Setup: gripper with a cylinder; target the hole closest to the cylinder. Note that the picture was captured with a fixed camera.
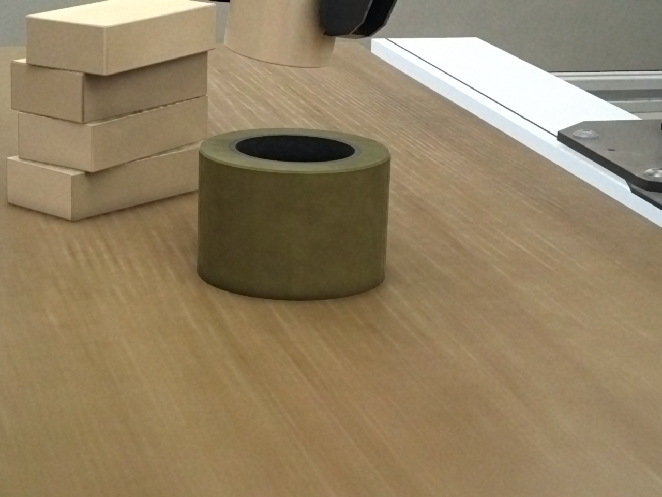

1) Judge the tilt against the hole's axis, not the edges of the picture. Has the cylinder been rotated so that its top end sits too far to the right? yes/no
yes
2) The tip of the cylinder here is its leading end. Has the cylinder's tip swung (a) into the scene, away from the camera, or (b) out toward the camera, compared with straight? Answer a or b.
a
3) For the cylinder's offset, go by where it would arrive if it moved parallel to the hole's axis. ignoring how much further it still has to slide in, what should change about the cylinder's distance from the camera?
make it farther
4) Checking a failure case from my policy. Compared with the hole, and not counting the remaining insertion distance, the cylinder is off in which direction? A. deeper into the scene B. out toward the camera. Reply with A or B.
B
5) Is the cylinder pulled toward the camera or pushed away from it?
pulled
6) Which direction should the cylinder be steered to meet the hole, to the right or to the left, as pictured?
It should be steered to the right.
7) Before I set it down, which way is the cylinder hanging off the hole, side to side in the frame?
Left
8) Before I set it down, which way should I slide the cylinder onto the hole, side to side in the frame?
Right
